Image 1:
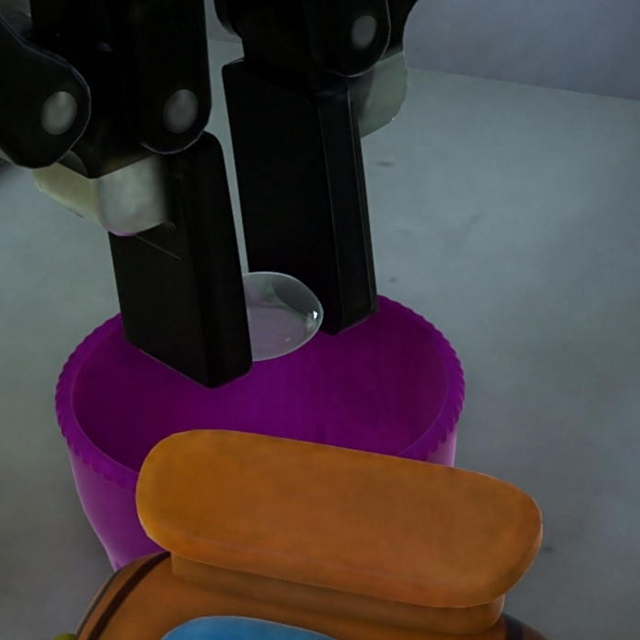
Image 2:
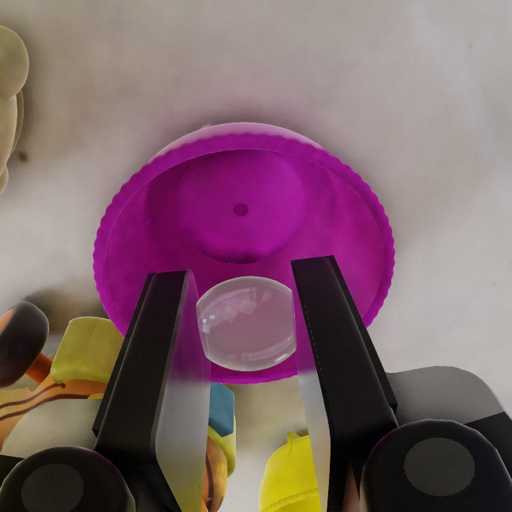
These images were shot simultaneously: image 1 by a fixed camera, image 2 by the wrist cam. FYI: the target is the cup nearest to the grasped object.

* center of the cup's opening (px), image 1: [258, 380]
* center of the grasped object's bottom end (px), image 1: [257, 333]
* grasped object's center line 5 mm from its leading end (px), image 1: [253, 303]
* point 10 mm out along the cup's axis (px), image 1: [255, 322]
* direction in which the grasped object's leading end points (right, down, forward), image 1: [0.13, 0.88, 0.45]
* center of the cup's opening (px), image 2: [246, 287]
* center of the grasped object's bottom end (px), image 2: [248, 316]
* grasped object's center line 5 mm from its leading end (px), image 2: [249, 335]
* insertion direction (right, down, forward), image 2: [-0.03, -0.41, 0.91]
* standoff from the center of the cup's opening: 8.2 mm
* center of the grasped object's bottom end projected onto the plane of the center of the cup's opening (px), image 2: [246, 288]
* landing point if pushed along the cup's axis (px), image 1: [260, 381]
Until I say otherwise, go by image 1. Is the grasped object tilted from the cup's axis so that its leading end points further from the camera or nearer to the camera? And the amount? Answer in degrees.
2.5° nearer
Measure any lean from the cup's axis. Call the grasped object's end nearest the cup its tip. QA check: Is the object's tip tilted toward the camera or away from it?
The tip is tilted 2.5° toward the camera.
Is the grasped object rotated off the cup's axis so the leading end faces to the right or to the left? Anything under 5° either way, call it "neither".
neither
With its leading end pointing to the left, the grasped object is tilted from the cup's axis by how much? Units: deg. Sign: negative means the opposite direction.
-3.5
